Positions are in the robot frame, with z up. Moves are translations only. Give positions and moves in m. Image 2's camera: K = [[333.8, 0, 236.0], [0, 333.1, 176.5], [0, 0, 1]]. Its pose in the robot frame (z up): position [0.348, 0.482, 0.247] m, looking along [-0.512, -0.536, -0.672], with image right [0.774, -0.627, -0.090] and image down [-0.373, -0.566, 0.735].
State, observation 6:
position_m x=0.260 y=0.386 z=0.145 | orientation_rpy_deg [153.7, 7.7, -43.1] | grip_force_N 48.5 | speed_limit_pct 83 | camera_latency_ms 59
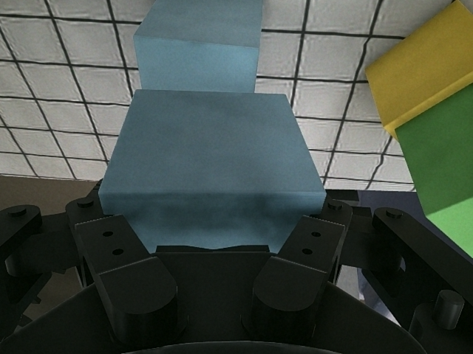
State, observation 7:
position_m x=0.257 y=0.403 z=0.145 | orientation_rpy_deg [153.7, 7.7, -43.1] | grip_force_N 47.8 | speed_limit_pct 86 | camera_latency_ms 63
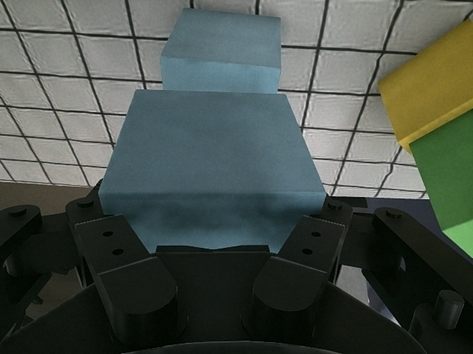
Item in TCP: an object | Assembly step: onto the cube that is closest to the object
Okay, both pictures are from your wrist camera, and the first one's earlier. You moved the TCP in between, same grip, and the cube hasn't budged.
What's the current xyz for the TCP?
x=0.257 y=0.403 z=0.145
